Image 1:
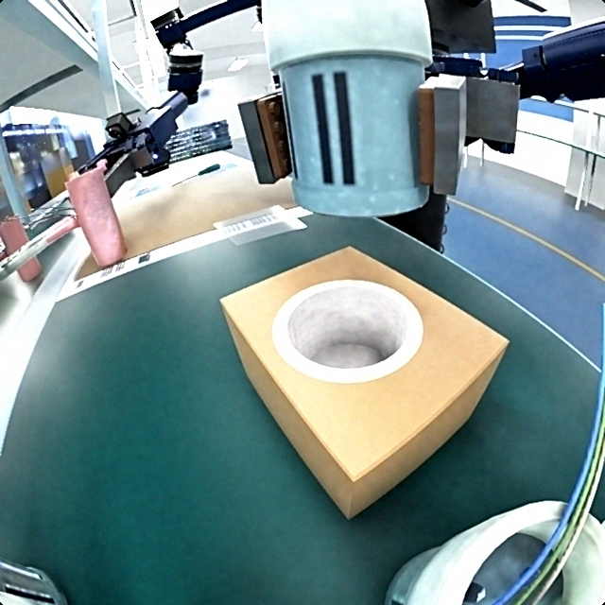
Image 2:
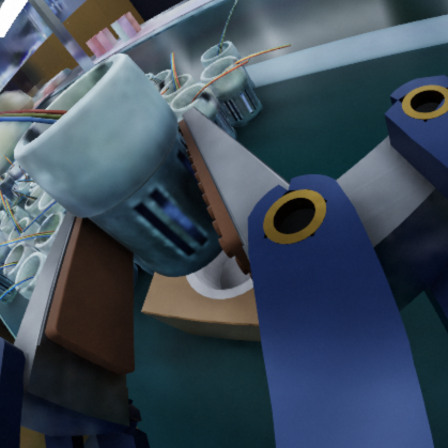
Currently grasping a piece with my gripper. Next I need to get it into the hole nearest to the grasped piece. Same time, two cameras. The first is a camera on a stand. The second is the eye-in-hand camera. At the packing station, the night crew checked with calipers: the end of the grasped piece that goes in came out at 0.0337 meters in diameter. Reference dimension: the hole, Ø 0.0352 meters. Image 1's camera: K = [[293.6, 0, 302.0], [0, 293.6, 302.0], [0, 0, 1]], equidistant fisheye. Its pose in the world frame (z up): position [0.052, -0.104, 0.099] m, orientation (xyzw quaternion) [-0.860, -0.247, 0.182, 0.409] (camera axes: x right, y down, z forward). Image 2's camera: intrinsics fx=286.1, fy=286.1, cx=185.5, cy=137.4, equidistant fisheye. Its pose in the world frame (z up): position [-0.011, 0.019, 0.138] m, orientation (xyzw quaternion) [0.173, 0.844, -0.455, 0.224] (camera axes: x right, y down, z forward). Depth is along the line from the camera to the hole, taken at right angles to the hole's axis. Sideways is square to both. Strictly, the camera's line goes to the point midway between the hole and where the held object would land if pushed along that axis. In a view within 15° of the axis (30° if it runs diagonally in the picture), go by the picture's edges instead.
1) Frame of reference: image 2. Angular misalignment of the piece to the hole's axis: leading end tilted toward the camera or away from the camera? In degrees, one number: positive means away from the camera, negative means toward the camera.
-0.2

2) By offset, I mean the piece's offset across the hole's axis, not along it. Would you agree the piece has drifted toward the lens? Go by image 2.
Yes

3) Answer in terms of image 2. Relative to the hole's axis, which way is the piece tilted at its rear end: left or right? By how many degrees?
0.4 degrees right

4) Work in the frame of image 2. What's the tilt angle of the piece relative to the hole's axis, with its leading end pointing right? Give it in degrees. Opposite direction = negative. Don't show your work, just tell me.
-0.4

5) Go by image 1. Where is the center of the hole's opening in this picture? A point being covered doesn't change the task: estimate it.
x=347, y=321

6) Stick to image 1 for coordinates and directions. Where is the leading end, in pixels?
x=360, y=194

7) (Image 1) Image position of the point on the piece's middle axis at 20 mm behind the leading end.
x=356, y=115

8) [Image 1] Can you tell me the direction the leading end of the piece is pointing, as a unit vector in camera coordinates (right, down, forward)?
[0.12, 0.79, 0.60]

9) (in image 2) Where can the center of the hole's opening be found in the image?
x=228, y=250

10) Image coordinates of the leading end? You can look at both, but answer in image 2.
x=187, y=228

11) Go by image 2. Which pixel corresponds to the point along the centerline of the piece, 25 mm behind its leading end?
x=137, y=178

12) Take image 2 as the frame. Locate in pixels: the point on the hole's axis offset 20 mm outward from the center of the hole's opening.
x=204, y=226

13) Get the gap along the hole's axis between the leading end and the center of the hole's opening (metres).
0.0339

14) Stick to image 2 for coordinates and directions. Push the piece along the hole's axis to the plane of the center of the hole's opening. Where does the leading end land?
x=233, y=270

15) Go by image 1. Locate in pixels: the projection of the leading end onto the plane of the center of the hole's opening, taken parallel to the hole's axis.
x=361, y=301

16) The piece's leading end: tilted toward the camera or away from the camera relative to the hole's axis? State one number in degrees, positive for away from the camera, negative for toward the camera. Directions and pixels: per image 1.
0.2
